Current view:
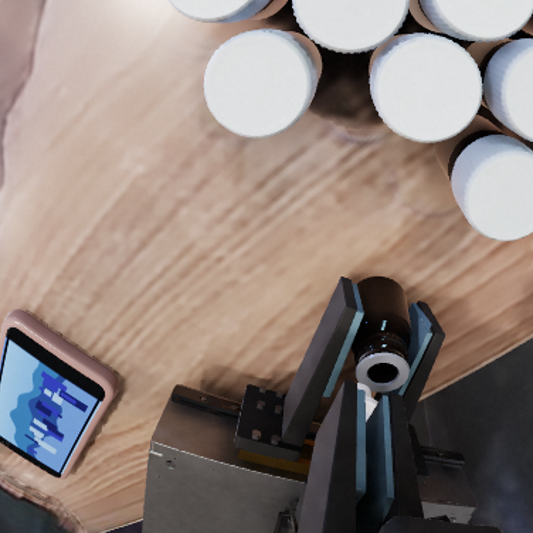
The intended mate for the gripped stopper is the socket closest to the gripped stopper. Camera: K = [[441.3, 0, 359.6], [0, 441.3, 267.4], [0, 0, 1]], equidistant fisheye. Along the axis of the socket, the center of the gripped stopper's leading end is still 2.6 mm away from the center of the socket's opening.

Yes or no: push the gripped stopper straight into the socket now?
No. Swing the gripped stopper's rear end 5 deg farther from the camera, pivoting on its leading end. Move the gripped stopper 9.4 mm right and 6.4 mm closer to the camera. Then push it straight in.
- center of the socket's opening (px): [382, 374]
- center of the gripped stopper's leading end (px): [357, 393]
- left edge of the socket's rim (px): [367, 375]
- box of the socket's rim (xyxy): [367, 363, 398, 385]
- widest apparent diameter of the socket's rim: 31 px
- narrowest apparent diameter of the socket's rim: 22 px
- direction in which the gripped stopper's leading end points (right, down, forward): [-0.02, -0.44, 0.90]
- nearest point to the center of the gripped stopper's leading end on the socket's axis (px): [383, 379]
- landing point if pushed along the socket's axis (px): [356, 388]
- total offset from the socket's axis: 11.4 mm
